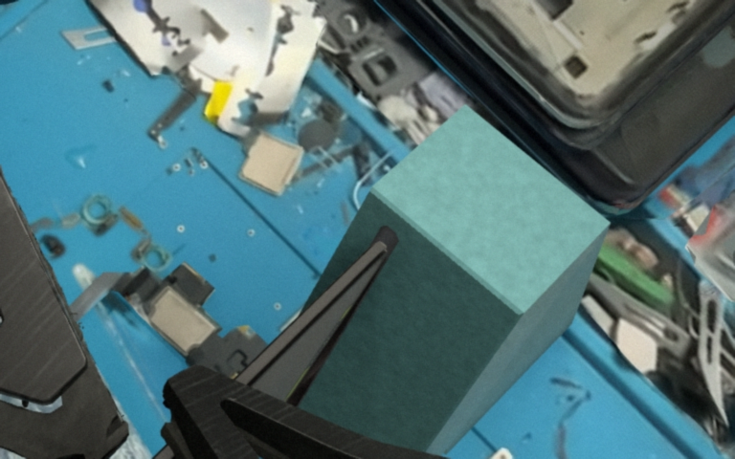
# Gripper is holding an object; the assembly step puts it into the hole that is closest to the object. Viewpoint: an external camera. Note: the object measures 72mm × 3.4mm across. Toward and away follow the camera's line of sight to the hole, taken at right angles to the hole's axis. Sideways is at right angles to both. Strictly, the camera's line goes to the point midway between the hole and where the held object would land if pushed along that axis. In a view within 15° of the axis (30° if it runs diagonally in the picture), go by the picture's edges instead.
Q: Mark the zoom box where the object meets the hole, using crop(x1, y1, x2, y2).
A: crop(210, 99, 570, 459)
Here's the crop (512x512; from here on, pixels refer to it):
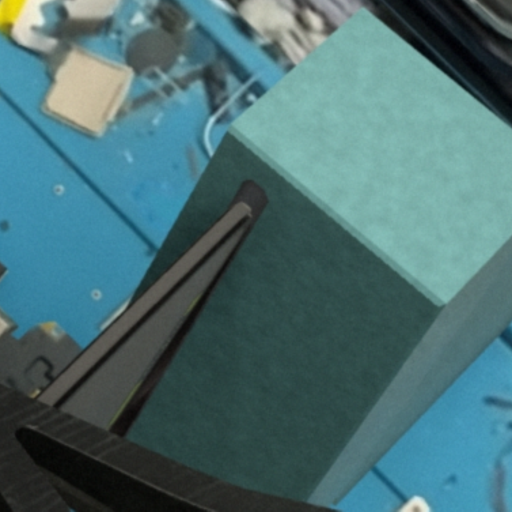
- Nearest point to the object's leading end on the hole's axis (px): [139, 367]
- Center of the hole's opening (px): [166, 341]
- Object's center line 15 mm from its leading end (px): [118, 382]
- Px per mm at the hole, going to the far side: 3.8
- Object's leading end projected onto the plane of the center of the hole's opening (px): [185, 316]
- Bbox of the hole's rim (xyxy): [88, 205, 253, 464]

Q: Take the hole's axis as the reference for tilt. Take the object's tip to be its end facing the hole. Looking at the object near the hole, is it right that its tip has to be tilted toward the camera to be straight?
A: Yes

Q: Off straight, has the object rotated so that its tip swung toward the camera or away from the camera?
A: Away from the camera
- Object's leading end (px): [157, 342]

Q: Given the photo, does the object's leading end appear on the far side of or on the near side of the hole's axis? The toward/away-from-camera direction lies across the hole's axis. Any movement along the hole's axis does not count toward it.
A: Near side
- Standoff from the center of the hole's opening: 7.9 mm
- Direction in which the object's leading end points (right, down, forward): [0.40, -0.38, 0.83]
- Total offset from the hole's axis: 8.1 mm
